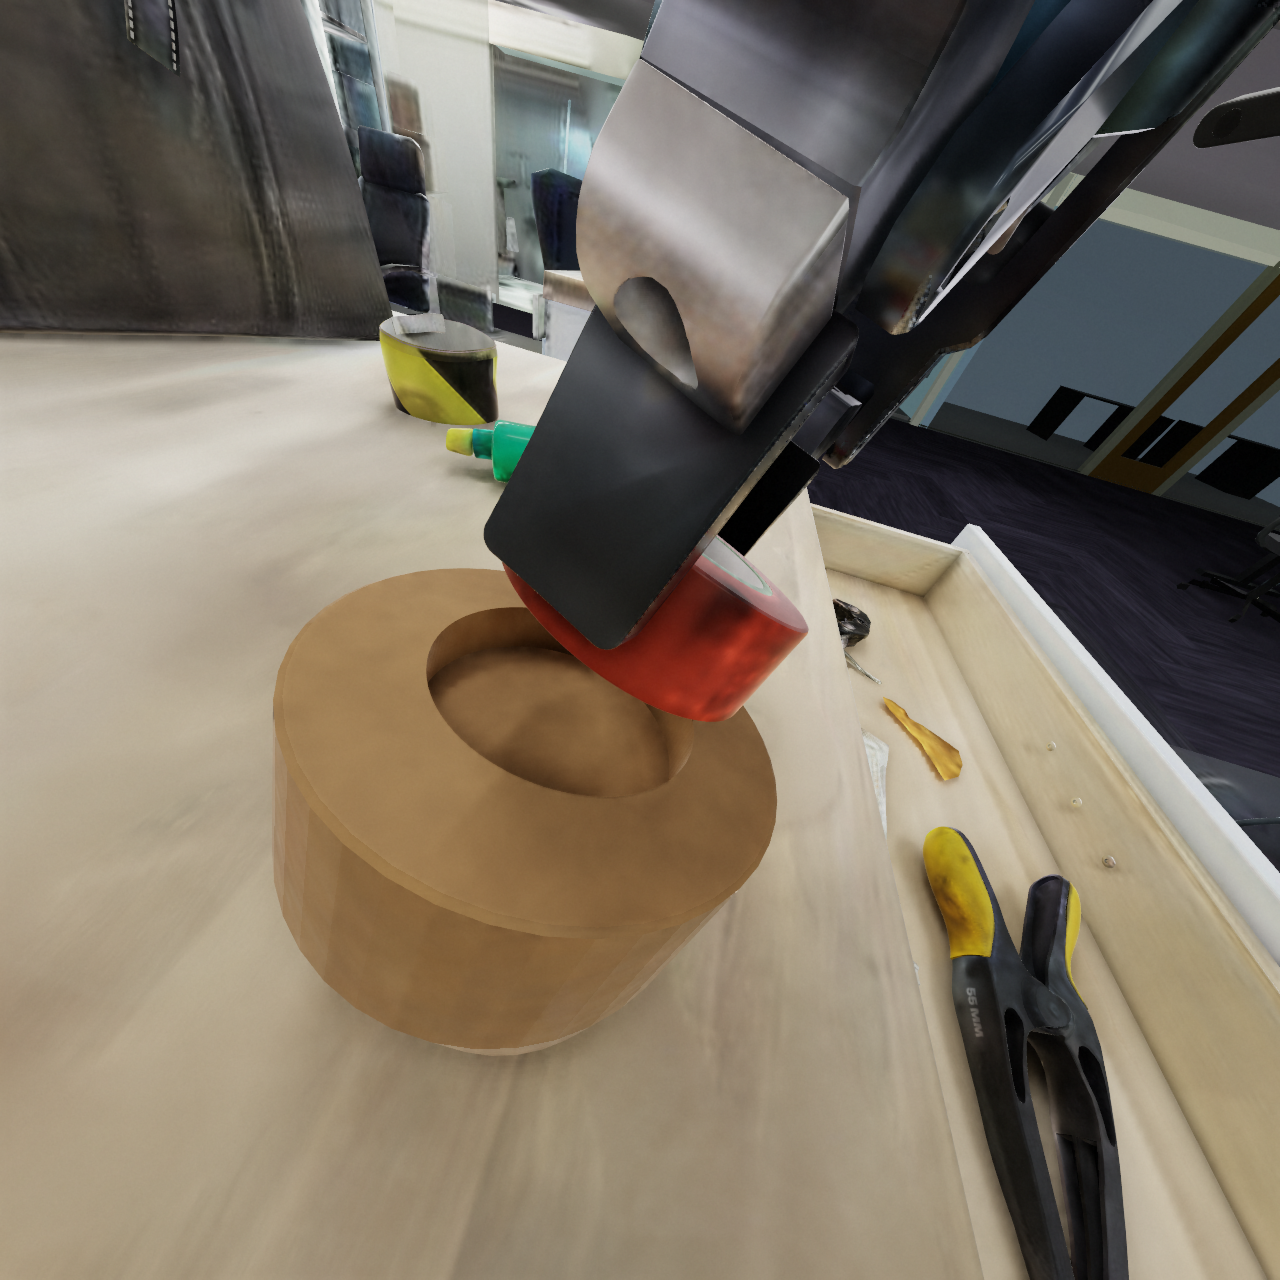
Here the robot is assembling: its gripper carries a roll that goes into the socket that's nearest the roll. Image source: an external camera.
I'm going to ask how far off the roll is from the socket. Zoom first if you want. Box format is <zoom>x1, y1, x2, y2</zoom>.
<zoom>320, 480, 830, 990</zoom>
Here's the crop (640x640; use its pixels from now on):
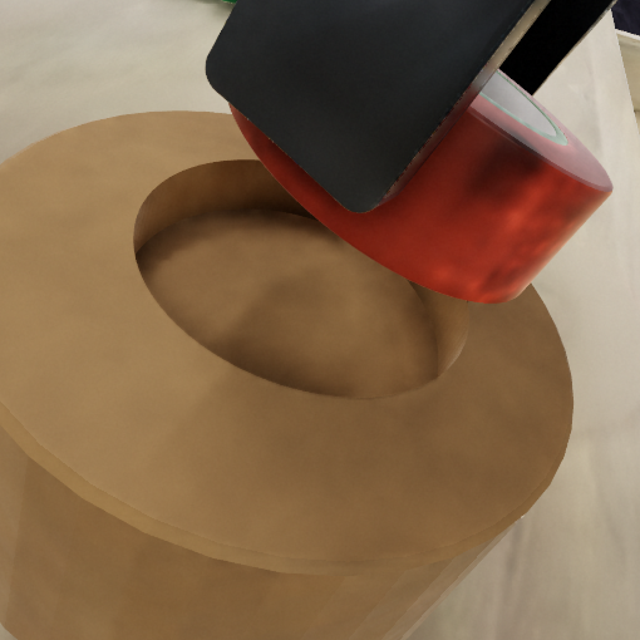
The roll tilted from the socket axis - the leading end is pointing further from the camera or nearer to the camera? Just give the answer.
Nearer
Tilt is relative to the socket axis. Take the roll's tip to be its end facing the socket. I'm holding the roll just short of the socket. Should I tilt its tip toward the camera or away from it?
Away from the camera.
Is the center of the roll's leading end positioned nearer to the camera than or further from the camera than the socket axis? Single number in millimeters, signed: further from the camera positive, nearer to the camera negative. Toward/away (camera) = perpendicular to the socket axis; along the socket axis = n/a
3.4
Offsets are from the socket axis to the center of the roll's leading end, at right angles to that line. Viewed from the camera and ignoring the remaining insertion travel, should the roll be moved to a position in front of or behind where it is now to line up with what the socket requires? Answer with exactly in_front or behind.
in_front
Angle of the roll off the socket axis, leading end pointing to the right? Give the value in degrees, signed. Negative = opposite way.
-12
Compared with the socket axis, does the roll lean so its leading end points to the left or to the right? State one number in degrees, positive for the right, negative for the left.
-12
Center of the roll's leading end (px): [389, 167]
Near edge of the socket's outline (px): [257, 376]
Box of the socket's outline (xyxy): [134, 160, 468, 397]
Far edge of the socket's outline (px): [354, 183]
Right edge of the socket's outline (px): [472, 318]
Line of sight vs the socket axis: 55 degrees
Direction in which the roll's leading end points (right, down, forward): [-0.58, 0.72, 0.38]
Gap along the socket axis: 16.7 mm
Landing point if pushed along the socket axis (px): [350, 251]
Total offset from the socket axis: 5.5 mm
